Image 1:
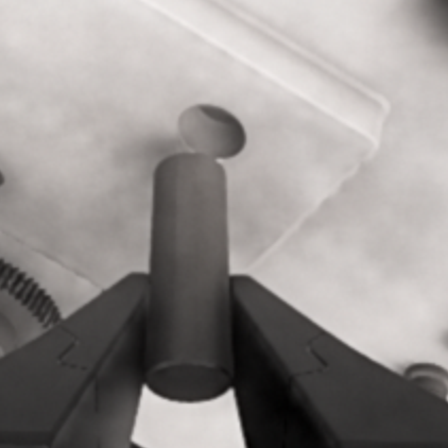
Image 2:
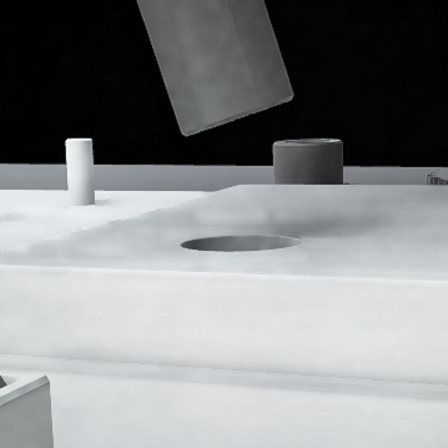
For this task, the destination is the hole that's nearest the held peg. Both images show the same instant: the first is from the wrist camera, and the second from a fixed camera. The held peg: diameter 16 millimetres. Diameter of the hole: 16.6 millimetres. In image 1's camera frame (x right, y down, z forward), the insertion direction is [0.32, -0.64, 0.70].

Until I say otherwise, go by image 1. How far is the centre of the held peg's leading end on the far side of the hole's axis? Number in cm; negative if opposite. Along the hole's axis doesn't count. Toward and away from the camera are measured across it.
-0.2
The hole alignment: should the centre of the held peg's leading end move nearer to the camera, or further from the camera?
further
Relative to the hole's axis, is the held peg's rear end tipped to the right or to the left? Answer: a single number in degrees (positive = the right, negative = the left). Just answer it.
17
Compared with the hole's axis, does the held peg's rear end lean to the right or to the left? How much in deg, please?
right, 17°
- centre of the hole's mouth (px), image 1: (210, 132)
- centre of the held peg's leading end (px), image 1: (189, 175)
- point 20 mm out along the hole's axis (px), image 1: (185, 191)
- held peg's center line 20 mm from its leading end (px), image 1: (189, 249)
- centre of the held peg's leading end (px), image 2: (238, 118)
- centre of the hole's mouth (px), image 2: (241, 242)
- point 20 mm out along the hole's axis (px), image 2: (237, 97)
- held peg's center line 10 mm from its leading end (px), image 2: (215, 46)
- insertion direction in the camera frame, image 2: [0.03, 0.97, 0.22]
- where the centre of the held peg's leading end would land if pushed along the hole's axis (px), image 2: (242, 244)
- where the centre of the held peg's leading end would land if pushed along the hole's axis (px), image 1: (211, 125)
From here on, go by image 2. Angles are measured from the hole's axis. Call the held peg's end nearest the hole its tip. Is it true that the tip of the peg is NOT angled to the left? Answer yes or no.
yes
